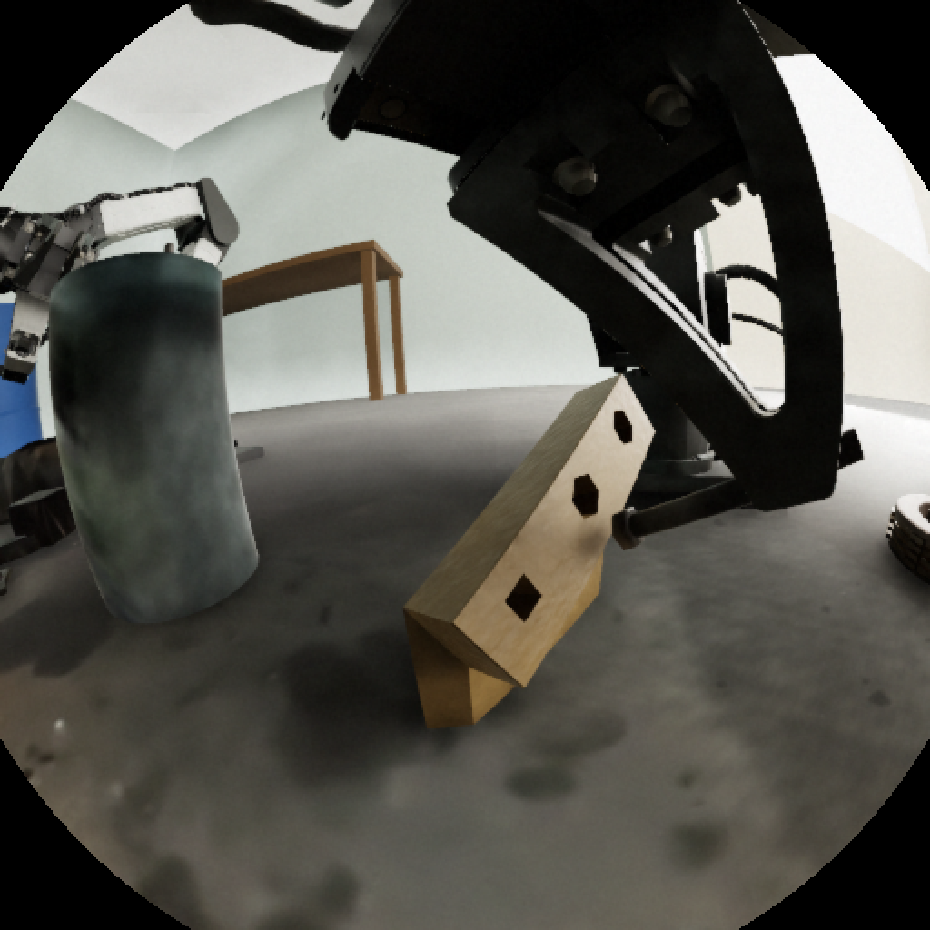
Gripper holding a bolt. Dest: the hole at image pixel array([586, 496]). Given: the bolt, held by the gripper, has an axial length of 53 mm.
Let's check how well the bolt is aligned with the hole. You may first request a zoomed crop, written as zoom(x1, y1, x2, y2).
zoom(490, 420, 760, 690)
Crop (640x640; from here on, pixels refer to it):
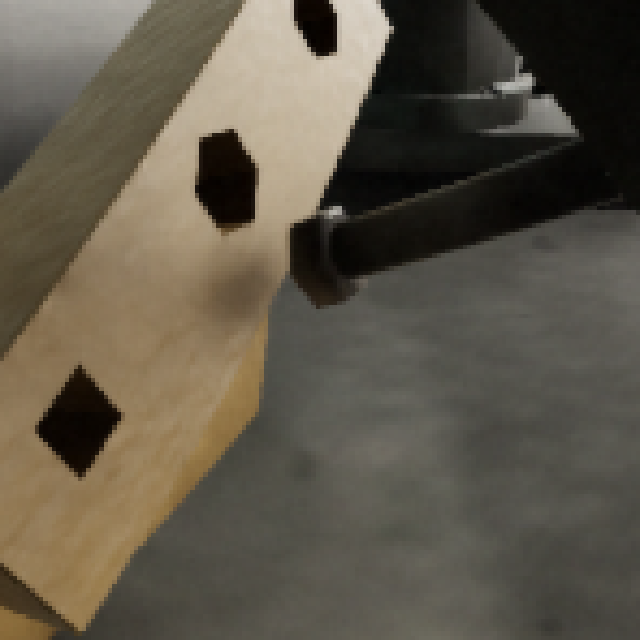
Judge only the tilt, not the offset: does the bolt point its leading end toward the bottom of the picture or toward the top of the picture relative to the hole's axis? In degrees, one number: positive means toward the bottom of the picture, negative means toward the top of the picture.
8
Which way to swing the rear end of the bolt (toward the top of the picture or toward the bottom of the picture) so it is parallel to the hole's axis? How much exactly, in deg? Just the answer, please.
8° down
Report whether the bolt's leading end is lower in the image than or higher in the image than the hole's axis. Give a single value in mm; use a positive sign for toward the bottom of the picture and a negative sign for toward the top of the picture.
8.6
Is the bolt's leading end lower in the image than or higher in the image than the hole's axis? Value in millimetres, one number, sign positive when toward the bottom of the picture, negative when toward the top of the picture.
8.6
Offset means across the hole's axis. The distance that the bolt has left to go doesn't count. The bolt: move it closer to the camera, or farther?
Closer
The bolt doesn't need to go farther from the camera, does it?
No, it doesn't.
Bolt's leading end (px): [310, 262]
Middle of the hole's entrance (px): [228, 181]
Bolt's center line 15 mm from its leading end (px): [448, 220]
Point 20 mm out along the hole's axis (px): [421, 143]
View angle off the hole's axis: 53°
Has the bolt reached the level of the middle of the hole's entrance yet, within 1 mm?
No
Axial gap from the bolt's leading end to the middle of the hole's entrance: 4.4 mm
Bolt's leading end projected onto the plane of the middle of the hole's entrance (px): [272, 265]
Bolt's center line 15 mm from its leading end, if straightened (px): [454, 245]
